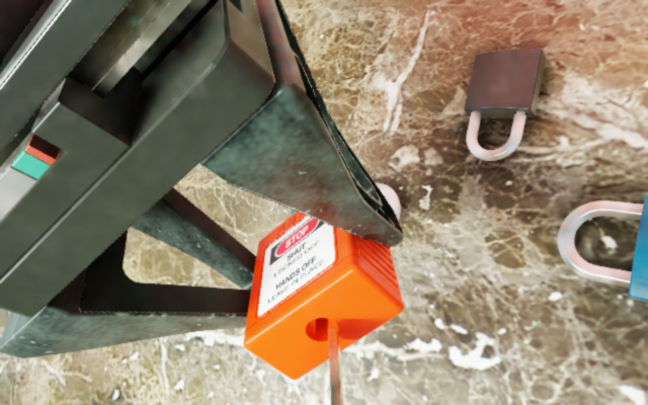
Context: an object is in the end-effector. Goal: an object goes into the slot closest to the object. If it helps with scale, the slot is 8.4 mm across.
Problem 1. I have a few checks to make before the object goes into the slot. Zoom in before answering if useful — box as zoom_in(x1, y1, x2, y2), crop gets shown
zoom_in(260, 235, 430, 405)
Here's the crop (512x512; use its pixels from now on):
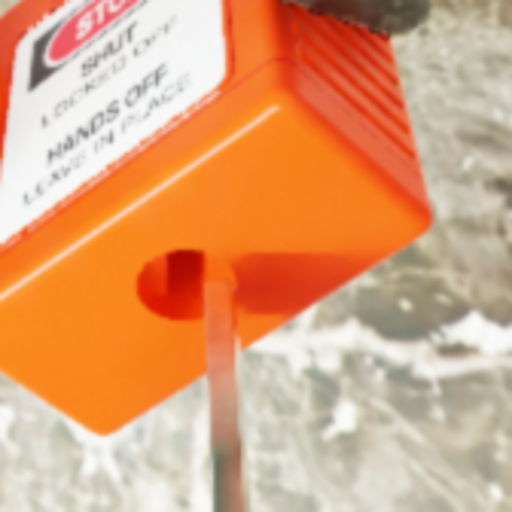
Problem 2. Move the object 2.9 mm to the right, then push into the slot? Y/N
No. That move goes the wrong way. Tilt the object's rear end 4.0° further from the camera, pivoting on its leading end. Move the object 2.9 mm to the left. Then guide it straight in.
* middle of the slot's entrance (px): [186, 285]
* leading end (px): [220, 289]
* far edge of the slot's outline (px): [187, 321]
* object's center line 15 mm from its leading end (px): [228, 432]
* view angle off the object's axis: 42.5°
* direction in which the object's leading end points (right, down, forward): [-0.02, -0.46, 0.89]
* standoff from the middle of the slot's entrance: 1.1 mm
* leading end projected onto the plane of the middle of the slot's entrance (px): [220, 280]
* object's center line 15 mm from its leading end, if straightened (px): [229, 441]
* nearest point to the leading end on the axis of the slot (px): [186, 295]
